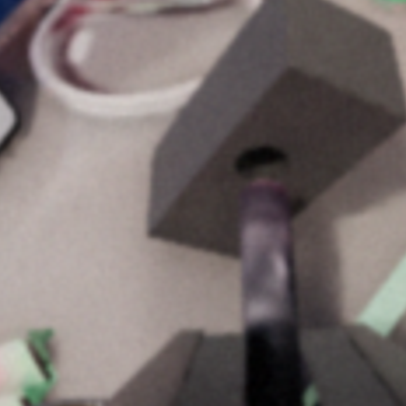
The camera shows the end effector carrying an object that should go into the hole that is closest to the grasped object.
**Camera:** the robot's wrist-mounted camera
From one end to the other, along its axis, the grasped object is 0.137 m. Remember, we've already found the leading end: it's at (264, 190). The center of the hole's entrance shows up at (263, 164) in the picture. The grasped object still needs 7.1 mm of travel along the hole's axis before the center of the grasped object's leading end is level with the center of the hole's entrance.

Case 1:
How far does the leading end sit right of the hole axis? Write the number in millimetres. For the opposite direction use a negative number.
0
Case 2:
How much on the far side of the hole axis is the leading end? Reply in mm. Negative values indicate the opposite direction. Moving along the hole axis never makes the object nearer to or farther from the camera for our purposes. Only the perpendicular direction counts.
0
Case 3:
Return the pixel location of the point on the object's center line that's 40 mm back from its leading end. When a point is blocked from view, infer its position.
(271, 358)
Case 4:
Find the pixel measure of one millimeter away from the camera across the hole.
2.7
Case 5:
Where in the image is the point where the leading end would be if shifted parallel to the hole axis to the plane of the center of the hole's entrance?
(263, 165)
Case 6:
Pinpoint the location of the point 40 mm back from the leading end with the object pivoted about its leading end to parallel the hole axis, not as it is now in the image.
(269, 360)
